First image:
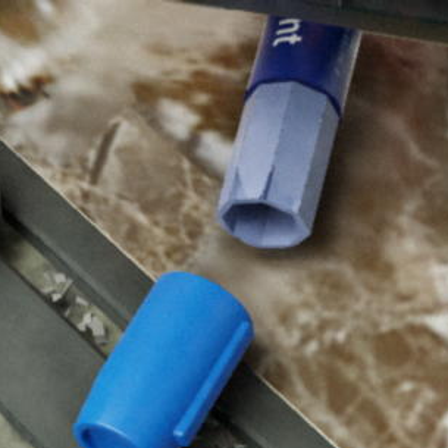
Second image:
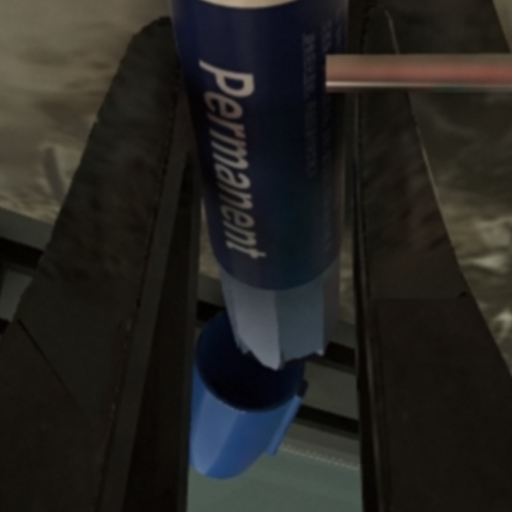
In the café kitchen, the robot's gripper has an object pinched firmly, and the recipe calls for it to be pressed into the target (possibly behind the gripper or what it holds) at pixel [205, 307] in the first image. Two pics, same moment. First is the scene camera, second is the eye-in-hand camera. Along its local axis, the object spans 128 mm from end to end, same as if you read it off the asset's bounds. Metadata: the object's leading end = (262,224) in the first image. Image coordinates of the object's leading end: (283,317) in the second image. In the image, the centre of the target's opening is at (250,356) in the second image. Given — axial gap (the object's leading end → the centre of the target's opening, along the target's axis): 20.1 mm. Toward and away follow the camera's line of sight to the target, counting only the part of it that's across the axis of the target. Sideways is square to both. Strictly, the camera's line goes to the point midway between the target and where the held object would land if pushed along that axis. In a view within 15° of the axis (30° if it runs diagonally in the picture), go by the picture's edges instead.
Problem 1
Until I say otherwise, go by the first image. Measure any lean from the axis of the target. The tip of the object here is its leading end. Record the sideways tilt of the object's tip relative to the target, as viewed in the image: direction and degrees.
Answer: Right, 14.5°

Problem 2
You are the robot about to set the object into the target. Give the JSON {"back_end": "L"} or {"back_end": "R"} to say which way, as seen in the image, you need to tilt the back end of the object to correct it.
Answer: {"back_end": "R"}

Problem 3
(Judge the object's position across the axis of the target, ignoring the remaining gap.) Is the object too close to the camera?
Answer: Yes.

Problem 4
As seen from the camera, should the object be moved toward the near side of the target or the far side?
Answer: far
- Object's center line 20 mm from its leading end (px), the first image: (284,140)
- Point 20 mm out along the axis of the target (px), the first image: (253,229)
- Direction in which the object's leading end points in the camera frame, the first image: [-0.28, 0.87, -0.41]
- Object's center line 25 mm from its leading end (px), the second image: (277,238)
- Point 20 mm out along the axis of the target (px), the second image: (272,300)
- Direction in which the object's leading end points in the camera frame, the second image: [0.05, 0.70, 0.72]
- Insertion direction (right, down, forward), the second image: [-0.20, 0.72, 0.67]
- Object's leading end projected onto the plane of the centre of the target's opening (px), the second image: (260,372)
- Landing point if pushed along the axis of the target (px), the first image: (214,303)

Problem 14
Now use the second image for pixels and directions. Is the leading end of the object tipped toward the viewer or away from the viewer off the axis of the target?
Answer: Away

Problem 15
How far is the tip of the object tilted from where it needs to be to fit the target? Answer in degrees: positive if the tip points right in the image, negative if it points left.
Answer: +12.2°
